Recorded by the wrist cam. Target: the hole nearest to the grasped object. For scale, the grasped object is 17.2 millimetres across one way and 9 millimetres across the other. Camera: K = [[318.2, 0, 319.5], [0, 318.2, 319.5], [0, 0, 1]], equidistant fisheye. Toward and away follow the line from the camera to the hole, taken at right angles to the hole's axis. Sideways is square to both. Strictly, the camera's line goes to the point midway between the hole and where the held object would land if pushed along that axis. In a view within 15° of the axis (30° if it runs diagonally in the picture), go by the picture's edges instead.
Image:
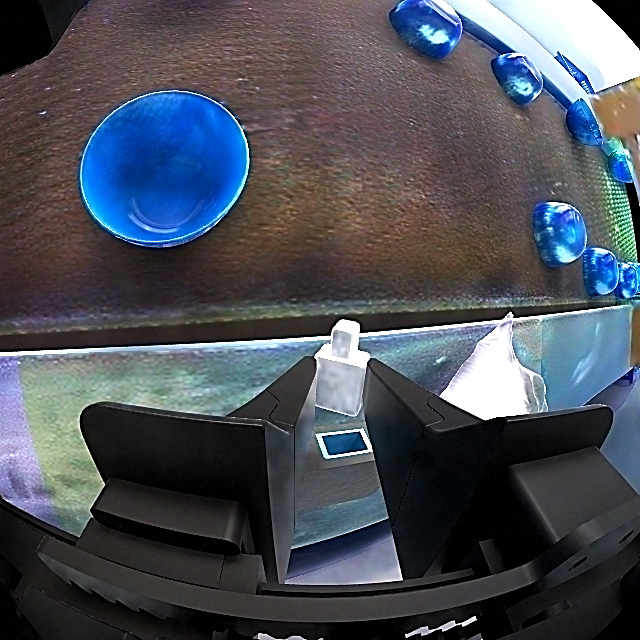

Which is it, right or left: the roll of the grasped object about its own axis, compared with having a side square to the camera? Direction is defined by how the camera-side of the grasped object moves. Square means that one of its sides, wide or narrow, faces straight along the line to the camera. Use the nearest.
Left
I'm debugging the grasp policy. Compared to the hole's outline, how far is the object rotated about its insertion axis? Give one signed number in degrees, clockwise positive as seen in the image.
41°
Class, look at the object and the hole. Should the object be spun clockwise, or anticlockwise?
anticlockwise
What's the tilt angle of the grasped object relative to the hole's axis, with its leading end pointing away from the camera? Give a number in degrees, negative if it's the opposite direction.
-4
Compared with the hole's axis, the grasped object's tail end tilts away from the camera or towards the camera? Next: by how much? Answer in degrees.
Away, 4 deg
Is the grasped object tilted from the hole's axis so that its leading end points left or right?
Right
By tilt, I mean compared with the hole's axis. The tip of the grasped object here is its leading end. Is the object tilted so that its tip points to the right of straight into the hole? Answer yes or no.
yes
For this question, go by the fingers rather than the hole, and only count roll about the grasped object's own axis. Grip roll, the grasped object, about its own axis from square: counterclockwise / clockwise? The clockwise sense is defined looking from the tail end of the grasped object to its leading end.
Clockwise
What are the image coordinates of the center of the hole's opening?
(345, 443)
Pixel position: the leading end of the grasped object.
(337, 405)
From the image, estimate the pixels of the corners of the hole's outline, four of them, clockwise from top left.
(321, 435), (359, 431), (368, 449), (328, 455)
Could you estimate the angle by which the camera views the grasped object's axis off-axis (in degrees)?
52 deg
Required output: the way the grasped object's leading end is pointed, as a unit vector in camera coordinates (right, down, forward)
[-0.05, 0.92, 0.39]
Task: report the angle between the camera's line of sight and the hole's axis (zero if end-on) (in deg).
40 deg
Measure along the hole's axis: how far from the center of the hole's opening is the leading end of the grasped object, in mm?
21 mm
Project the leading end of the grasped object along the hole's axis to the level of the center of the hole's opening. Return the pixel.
(322, 437)
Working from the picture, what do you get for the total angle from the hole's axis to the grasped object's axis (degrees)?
15 deg
